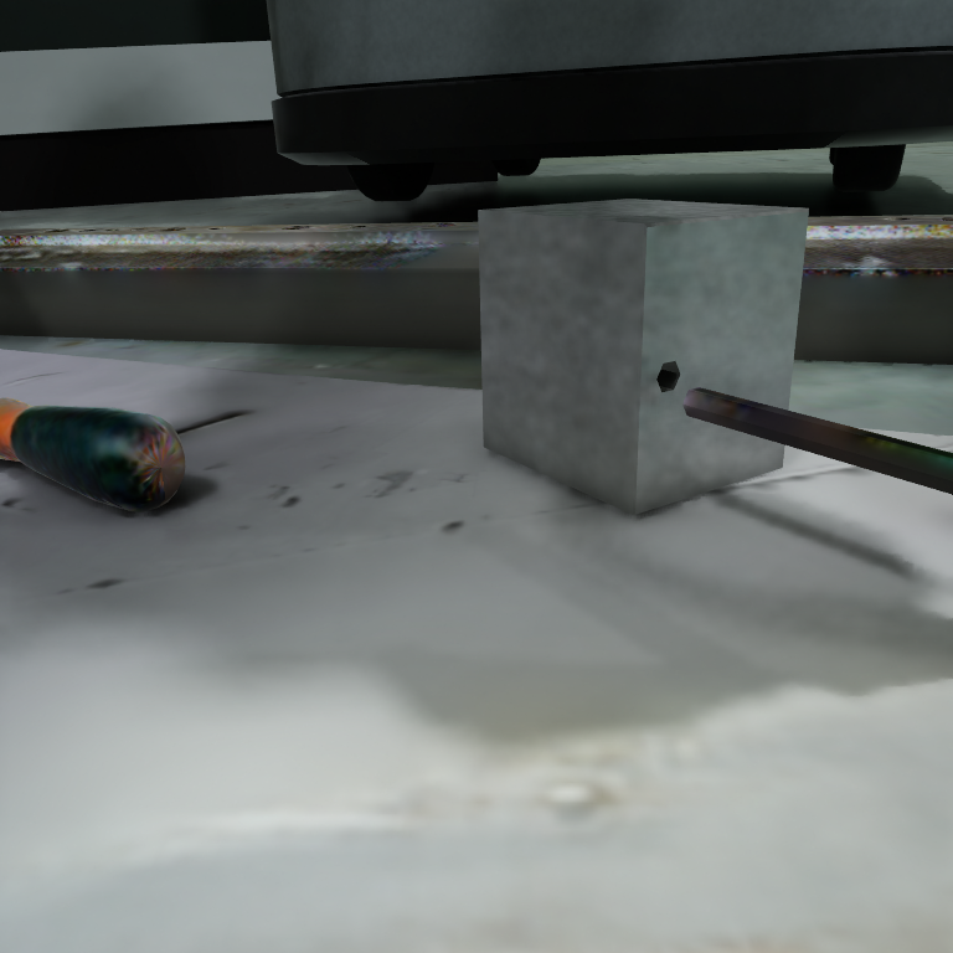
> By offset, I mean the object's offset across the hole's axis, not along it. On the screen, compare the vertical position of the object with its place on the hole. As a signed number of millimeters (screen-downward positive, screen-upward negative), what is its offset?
+3.1 mm
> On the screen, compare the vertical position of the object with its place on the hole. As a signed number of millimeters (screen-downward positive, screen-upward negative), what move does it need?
-3.1 mm
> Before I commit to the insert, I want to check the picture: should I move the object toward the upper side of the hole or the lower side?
Move it toward the upper side in the picture.
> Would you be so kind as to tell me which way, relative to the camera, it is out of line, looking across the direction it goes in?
Away from the camera
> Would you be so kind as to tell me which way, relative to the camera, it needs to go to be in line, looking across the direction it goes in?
Toward the camera
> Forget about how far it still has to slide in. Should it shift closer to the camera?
Yes
